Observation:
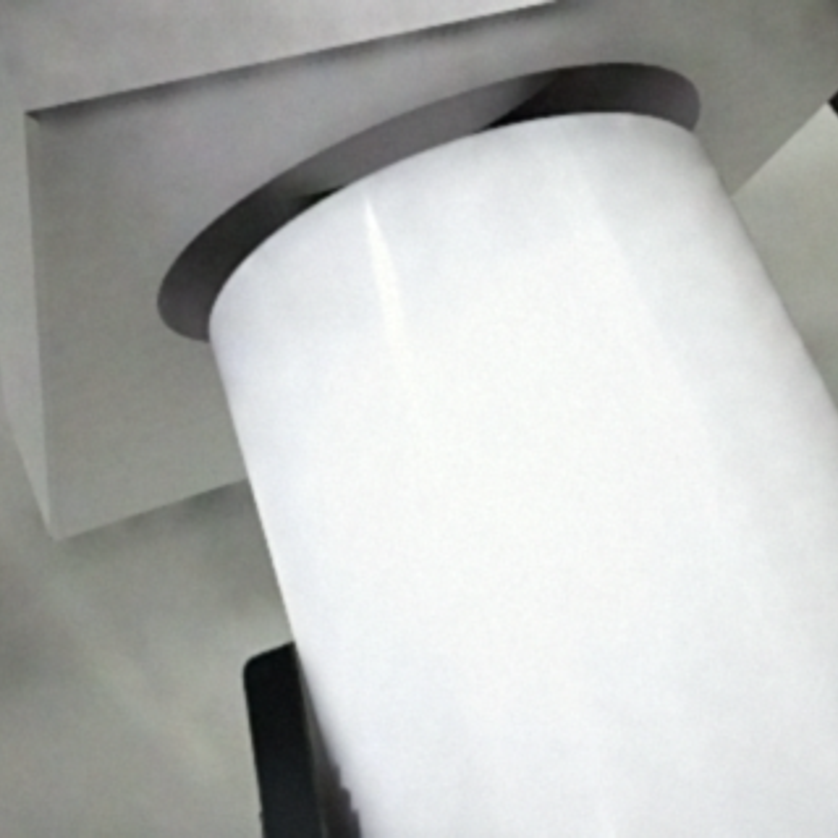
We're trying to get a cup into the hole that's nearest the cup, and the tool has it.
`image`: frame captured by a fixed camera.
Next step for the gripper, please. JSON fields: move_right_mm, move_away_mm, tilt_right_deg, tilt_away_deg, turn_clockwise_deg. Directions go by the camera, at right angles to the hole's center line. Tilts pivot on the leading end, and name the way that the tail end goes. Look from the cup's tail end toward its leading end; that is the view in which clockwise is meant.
{"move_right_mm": -1.3, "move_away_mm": -2.7, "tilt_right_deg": 2, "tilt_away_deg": 5, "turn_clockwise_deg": 0}

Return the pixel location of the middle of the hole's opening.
[436, 220]

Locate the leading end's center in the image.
[463, 257]

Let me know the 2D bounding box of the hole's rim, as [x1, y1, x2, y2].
[158, 63, 700, 343]

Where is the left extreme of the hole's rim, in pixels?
[172, 330]

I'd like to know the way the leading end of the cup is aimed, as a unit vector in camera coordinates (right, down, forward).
[-0.35, -0.90, 0.25]

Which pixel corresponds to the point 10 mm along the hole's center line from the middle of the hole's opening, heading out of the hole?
[467, 293]

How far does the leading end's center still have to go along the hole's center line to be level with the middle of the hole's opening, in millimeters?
4.9 mm

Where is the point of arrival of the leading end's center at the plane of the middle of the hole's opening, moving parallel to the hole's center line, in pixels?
[449, 223]

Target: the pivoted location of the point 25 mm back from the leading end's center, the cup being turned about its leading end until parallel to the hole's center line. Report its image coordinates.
[540, 439]

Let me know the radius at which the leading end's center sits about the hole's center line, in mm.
3.0 mm
